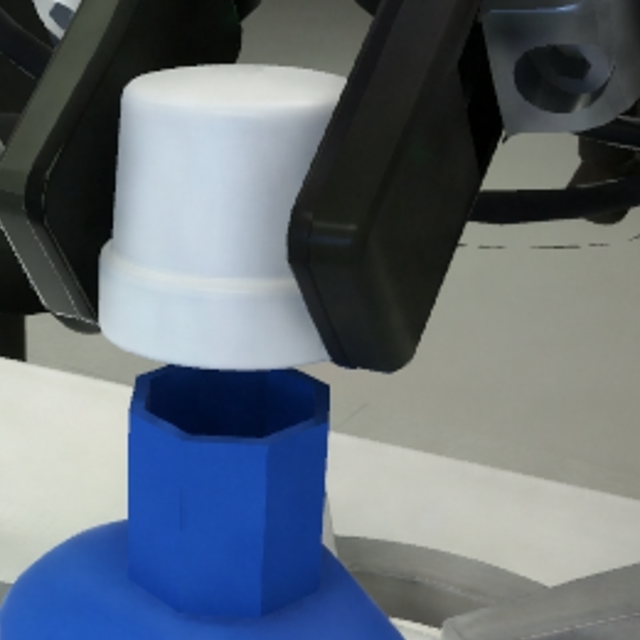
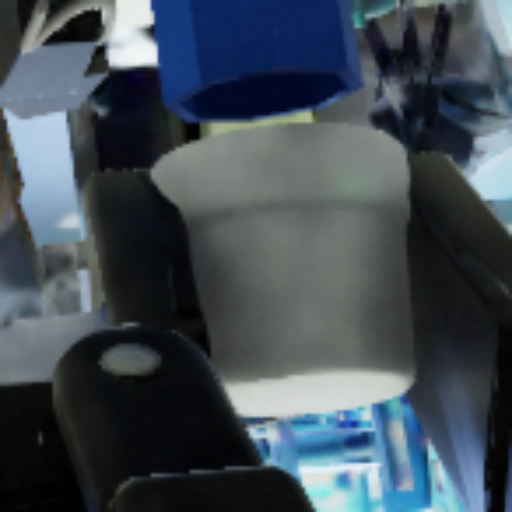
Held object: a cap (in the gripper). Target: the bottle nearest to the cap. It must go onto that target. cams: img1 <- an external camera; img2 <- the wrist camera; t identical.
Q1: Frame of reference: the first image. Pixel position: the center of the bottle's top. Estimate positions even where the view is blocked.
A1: (230, 397)
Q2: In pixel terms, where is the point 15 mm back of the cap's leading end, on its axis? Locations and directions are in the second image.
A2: (292, 313)
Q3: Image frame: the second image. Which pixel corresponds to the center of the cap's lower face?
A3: (275, 166)
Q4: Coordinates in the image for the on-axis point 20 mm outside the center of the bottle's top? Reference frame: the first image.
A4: (237, 199)
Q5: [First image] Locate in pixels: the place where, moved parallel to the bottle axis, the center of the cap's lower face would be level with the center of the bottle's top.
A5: (231, 397)
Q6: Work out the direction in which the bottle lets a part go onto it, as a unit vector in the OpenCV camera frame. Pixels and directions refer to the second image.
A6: [-0.10, -0.96, 0.28]
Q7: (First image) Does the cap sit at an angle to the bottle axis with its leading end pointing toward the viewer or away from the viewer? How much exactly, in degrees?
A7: 6° toward
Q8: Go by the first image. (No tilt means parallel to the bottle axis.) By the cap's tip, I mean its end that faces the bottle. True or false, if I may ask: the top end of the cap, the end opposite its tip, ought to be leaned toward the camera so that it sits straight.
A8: True
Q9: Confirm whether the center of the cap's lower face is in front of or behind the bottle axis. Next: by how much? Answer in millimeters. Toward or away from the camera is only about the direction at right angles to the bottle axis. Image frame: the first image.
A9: 0.1 mm behind
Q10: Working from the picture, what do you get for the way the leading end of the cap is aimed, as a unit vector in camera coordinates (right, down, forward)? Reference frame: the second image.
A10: [-0.05, -0.93, 0.37]
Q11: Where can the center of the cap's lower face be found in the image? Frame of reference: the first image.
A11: (234, 327)
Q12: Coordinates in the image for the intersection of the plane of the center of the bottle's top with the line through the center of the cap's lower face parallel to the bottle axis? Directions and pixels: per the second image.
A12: (265, 95)
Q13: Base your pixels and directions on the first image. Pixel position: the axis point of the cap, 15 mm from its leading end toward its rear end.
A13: (239, 170)
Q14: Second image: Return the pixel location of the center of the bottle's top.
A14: (264, 96)
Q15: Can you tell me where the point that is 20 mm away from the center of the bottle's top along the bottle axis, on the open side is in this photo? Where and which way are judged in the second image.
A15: (293, 293)
